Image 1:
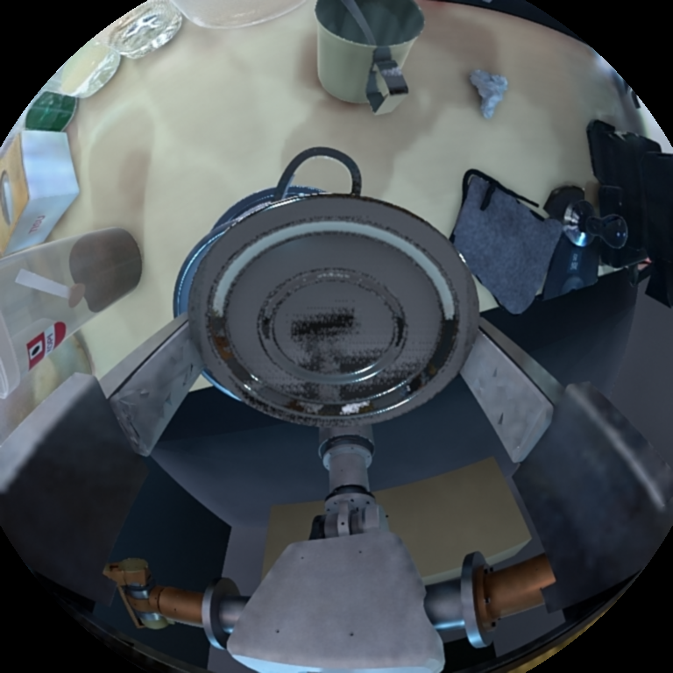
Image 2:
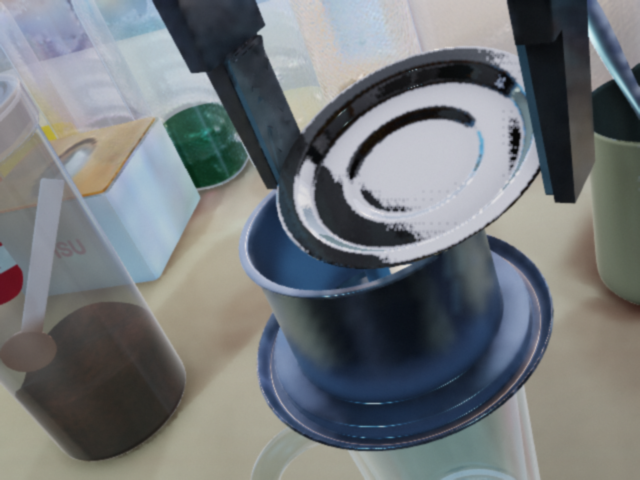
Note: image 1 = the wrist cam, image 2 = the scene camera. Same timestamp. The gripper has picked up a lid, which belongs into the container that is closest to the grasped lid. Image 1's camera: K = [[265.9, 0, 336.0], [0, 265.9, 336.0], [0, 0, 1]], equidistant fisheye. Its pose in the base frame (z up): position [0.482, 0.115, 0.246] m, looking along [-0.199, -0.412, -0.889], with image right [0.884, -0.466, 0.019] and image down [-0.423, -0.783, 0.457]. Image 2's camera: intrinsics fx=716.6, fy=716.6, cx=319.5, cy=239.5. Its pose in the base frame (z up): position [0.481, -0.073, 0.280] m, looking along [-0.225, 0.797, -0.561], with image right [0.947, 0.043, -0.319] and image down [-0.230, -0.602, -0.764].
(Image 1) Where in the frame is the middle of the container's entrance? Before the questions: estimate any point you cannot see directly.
[268, 327]
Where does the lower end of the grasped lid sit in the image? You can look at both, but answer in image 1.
[333, 332]
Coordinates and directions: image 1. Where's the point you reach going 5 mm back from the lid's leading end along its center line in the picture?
[332, 345]
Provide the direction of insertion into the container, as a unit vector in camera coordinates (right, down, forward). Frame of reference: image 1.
[-0.02, -0.46, 0.89]
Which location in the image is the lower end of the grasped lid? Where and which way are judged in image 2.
[415, 166]
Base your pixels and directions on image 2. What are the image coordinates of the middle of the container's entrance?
[354, 209]
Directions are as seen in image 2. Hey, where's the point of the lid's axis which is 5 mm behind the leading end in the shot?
[408, 153]
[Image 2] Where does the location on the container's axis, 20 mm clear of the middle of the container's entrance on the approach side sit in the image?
[332, 149]
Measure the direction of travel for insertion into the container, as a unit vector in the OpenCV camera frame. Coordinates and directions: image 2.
[0.32, 0.76, 0.56]
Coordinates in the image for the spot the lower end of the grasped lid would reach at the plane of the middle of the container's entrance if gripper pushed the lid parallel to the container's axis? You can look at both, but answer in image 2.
[426, 204]
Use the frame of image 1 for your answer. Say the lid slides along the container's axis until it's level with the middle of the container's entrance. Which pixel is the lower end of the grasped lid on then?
[332, 314]
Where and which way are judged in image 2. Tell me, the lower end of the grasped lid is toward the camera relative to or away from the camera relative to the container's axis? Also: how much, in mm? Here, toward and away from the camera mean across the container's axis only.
toward, 8.8 mm
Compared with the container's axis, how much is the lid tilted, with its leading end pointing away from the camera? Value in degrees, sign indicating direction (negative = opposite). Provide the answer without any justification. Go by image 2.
10
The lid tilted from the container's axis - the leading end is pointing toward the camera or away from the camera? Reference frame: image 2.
away
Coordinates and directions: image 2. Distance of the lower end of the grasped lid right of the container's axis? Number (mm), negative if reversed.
19.0
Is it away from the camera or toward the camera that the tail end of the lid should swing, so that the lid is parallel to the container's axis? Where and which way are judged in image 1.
toward
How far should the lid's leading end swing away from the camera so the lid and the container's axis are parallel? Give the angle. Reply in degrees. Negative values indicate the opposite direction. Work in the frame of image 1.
13
